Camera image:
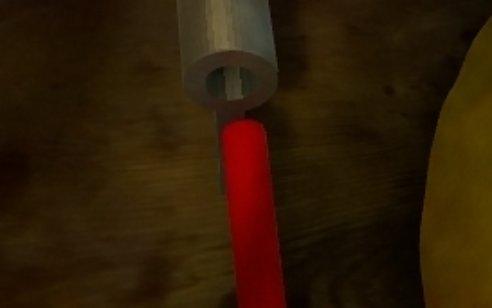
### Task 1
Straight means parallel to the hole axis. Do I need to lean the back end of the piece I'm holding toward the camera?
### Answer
Yes.

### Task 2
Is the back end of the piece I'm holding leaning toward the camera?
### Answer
No.

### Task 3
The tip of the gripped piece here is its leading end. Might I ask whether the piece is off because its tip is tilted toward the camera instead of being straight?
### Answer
Yes

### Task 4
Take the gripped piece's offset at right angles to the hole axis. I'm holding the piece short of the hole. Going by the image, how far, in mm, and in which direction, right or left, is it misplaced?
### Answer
1.8 mm, right

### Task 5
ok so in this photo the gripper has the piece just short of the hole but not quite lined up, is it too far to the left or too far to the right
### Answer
too far to the right

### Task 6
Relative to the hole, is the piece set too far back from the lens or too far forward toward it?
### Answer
Too far back from the lens, 13.1 mm.

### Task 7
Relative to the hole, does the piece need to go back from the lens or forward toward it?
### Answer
Forward toward the lens, 13.1 mm.
